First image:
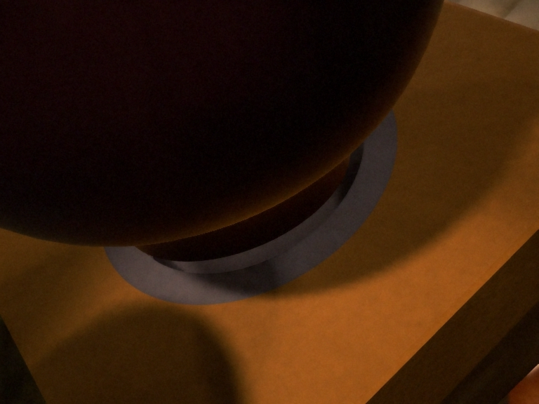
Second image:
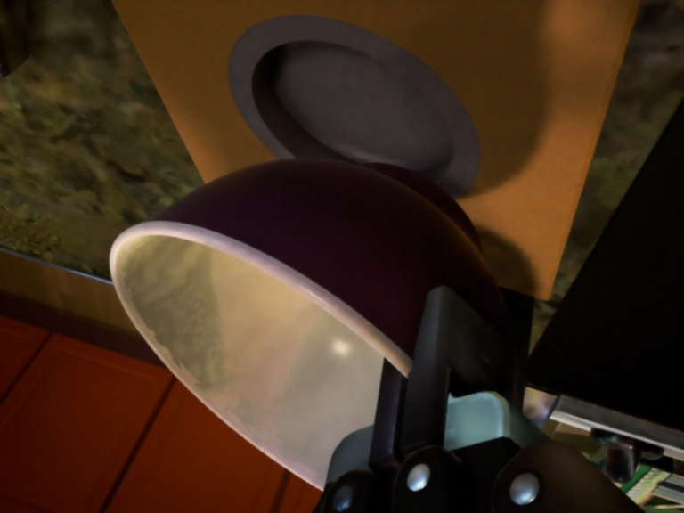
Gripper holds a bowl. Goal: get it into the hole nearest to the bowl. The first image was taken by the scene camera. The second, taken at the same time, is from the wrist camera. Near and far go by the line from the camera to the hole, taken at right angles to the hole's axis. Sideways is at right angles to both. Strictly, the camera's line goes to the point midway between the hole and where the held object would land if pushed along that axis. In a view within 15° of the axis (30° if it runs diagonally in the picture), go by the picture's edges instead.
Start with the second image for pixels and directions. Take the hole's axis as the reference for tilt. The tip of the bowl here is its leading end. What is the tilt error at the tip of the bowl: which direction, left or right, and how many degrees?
Right, 10°

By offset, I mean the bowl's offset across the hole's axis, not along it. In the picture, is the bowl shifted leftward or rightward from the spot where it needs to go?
It's shifted rightward.

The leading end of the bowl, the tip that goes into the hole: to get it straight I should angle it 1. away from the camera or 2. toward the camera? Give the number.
2

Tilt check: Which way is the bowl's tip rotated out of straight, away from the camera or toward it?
The tip is rotated 7° away from the camera.

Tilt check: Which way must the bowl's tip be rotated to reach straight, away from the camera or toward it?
The tip must be rotated 7° toward the camera.
